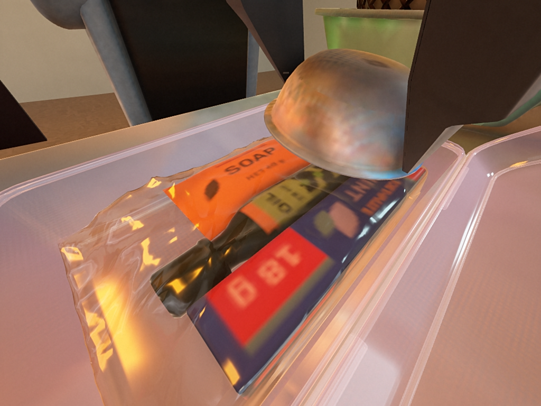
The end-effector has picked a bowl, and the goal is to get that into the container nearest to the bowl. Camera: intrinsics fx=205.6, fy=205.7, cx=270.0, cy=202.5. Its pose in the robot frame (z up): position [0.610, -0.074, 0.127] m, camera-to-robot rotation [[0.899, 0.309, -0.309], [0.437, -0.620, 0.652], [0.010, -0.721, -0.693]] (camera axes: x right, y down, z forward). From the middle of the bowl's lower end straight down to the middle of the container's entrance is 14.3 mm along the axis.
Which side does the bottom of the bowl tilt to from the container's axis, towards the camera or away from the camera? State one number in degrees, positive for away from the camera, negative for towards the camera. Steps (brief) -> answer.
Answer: Bottom at [341, 126]
20 mm back along its center line: [368, 63]
If it were straight, that would be at [358, 61]
The difference has a component of 0.9 px towards the camera
At about 0.82 px/mm, that's 0.9 / 0.82 = 1.1 mm
Its upper end leans asin(1.1 / 20) = 3° that way, so its bottom points away from the camera
Answer: 3
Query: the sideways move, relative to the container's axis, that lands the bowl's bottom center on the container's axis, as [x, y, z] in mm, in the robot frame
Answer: [-22.6, -16.6, 0.0]
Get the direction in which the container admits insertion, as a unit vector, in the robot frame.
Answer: [0.00, 0.00, -1.00]
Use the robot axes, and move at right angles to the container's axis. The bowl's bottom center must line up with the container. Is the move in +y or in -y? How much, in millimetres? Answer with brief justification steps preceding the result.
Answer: Move right ≈ -26.2 mm, along [0.96, 0.27, 0.00]
Move away from the camera ≈ -9.8 mm, along [-0.27, 0.96, 0.00]
y: -26.2 × 0.27 + -9.8 × 0.96 = -16.5 mm
Answer: 16.5 mm -y
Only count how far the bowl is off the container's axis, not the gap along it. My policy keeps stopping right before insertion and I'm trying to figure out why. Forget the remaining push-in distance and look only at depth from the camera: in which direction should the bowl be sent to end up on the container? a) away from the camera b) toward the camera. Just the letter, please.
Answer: b
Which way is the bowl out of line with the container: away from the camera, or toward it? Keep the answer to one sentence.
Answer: It is out of line away from the camera.
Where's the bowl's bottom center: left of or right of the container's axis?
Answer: right
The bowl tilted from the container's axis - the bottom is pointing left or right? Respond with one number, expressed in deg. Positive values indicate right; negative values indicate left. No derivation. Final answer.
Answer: -8
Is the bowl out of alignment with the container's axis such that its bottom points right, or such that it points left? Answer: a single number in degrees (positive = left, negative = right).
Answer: 8
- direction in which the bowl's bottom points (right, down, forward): [-0.14, 0.66, 0.74]
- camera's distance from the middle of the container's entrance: 8.3 cm
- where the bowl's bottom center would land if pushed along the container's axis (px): [333, 160]
